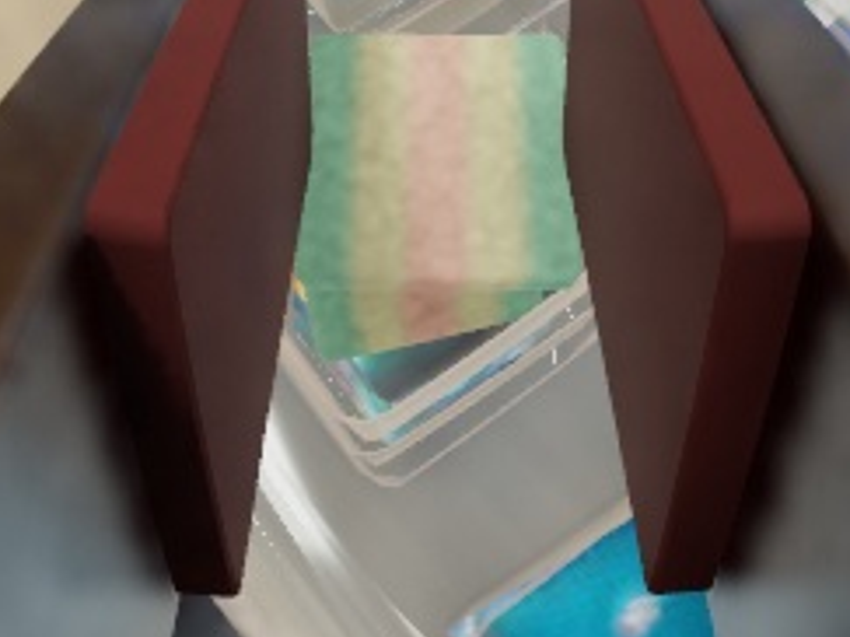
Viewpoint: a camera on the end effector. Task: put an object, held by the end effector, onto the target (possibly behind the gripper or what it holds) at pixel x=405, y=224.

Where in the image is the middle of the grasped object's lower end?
(437, 165)

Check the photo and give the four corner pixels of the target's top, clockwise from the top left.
(273, 146), (483, 102), (548, 304), (317, 359)

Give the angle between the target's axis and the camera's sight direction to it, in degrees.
24°

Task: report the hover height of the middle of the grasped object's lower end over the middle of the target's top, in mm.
16.0 mm

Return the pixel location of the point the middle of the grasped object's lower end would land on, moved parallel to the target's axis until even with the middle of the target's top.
(436, 243)

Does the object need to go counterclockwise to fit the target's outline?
Yes

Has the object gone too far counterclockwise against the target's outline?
No

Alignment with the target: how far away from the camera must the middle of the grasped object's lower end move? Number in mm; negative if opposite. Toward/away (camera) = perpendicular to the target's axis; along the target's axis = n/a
1.9

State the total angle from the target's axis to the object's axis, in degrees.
0°
